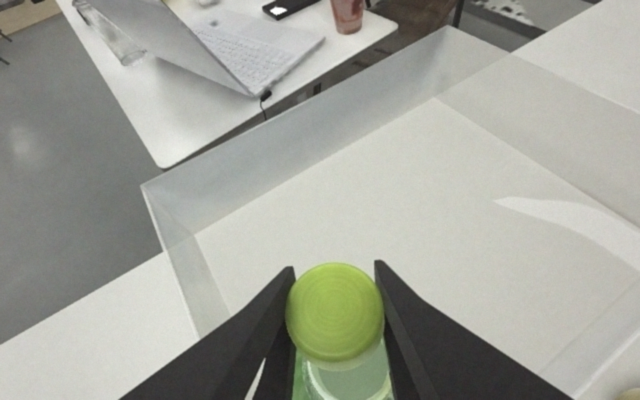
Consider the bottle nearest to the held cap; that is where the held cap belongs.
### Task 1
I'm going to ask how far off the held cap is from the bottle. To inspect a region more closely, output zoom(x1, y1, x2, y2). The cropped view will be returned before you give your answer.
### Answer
zoom(230, 160, 470, 400)
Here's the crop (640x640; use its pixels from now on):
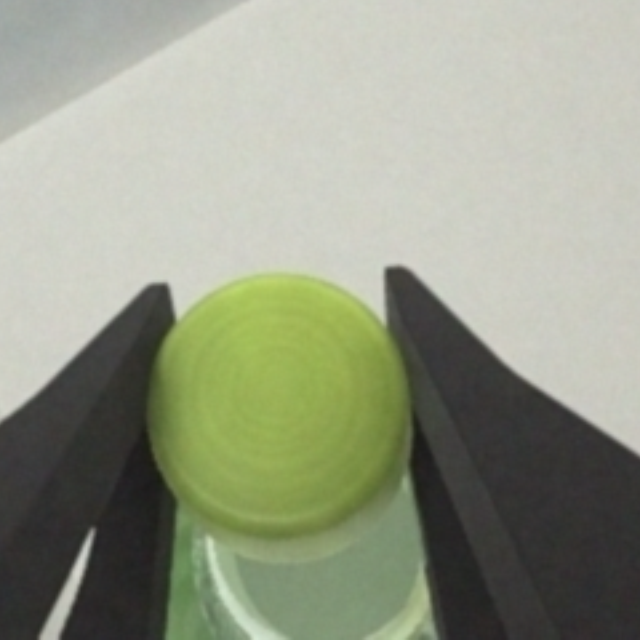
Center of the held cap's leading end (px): [284, 423]
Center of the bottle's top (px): [318, 515]
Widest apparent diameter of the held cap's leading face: 257 px
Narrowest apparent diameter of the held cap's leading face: 249 px
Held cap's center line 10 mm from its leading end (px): [276, 393]
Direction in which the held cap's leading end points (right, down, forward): [0.13, 0.63, 0.76]
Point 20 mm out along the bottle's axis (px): [307, 486]

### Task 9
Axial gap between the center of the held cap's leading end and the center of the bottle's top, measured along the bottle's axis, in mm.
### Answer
Unclear from nearly end-on: about 0 to 10 mm. A side view would help.
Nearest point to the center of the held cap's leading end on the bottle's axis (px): [316, 511]
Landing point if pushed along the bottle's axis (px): [286, 429]

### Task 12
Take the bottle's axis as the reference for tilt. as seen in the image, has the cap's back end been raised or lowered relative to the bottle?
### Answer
it's been raised.

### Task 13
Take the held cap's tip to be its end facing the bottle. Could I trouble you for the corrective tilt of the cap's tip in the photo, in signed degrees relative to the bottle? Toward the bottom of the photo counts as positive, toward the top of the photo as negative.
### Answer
-5°

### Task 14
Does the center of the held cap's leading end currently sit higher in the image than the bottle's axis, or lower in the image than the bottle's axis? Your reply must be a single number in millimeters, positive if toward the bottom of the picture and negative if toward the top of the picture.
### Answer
-9.7

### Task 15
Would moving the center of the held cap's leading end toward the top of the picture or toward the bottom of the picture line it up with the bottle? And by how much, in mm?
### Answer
9.7 mm down
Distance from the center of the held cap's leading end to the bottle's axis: 10.3 mm
